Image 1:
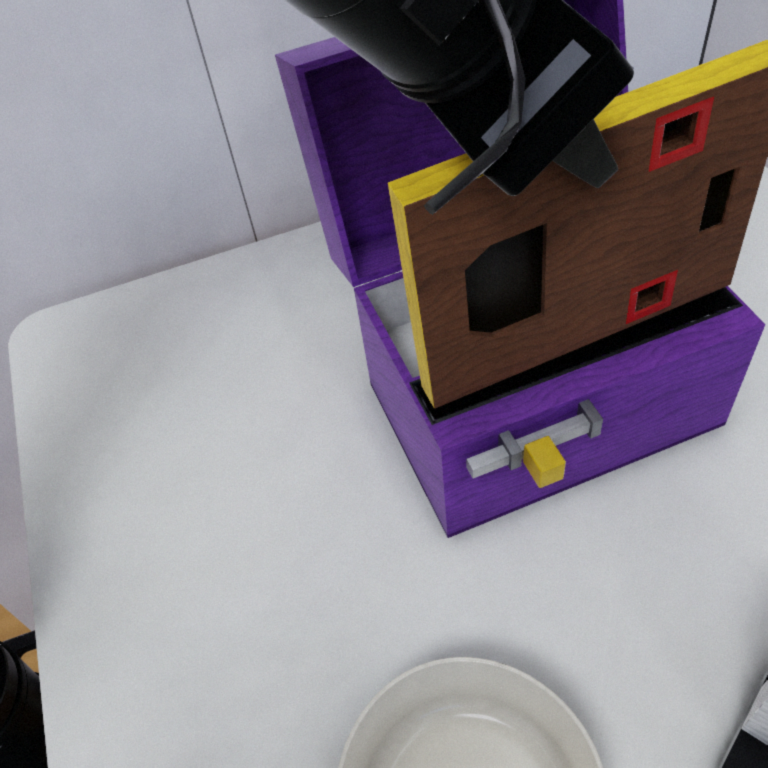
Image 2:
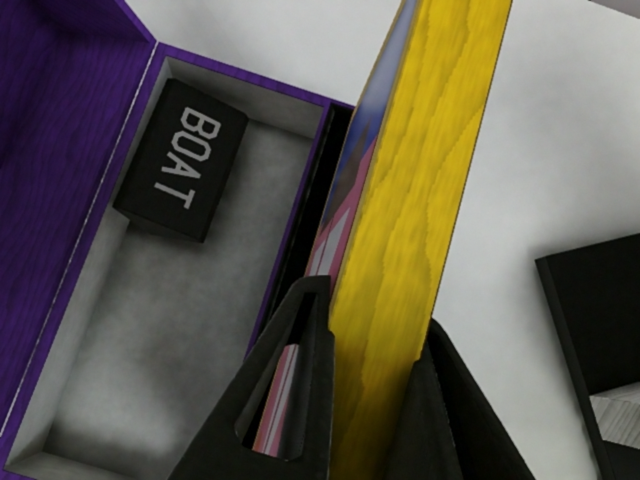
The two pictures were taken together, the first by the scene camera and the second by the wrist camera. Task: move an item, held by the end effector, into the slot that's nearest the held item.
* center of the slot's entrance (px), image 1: (577, 343)
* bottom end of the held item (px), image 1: (578, 334)
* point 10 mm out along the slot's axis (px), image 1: (579, 330)
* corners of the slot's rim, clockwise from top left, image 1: (411, 383), (708, 272), (738, 303), (432, 420)
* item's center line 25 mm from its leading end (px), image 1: (581, 301)
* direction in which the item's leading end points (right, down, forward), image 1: [0.14, 0.60, 0.79]
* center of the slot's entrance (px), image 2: (301, 310)
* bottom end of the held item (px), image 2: (312, 319)
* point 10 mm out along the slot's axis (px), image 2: (303, 308)
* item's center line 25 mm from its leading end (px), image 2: (319, 319)
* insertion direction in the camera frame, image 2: [-0.11, 0.19, 0.98]
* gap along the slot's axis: 12.5 mm
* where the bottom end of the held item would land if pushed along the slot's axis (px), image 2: (309, 321)
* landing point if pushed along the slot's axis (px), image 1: (576, 350)

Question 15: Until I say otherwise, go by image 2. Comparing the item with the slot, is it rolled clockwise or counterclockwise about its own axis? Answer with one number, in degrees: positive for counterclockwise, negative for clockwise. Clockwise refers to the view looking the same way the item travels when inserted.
1

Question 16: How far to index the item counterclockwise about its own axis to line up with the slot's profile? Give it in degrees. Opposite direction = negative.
-1

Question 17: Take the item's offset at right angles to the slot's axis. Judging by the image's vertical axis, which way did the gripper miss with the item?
Down

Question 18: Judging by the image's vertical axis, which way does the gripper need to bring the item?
Up

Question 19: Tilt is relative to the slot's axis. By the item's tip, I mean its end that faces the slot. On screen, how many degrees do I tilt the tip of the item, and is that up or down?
3°, down

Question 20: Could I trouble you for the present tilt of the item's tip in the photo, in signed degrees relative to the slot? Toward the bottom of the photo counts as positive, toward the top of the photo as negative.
-3°

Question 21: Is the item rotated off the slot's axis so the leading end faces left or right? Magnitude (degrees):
1° right

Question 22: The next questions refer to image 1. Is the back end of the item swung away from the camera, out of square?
No

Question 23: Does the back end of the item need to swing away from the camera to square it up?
Yes
